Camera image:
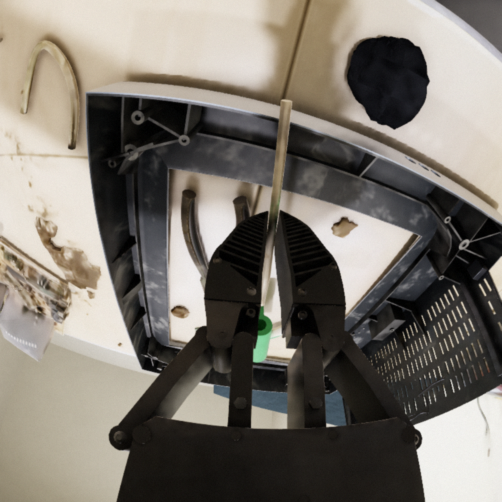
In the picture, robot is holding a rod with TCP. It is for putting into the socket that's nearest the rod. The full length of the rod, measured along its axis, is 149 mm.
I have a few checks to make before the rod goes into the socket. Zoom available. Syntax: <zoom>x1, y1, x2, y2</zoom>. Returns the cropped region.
<zoom>220, 260, 320, 360</zoom>
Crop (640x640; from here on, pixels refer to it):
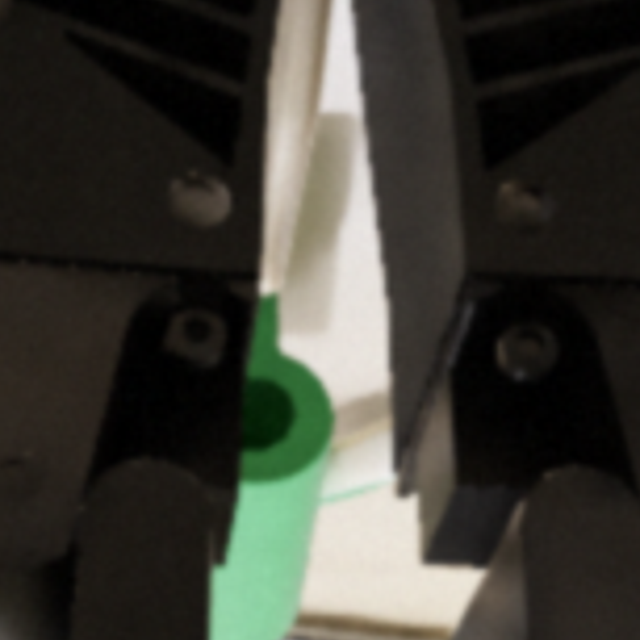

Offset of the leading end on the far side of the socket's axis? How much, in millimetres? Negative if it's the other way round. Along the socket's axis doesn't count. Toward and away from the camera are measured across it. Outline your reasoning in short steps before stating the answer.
Leading end at (266, 280), socket at (253, 413)
Gap along the axis ≈ 25.7 mm
Pushed straight in, it lands at (255, 387)
Its miss has a component of 26.4 px to the far side
Scale that way ≈ 6.26 px/mm
Offset = 26.4 / 6.26 = 4.2 mm
=> 4.2

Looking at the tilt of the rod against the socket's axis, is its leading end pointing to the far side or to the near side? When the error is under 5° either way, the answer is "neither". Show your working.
Leading end at (266, 280)
30 mm back along its center line: (287, 130)
If it were straight, that would be at (281, 124)
The difference has a component of 5.3 px to the near side
At about 6.91 px/mm, that's 5.3 / 6.91 = 0.8 mm
Its back end leans asin(0.8 / 30) = 2° that way, so its leading end points to the far side
=> neither
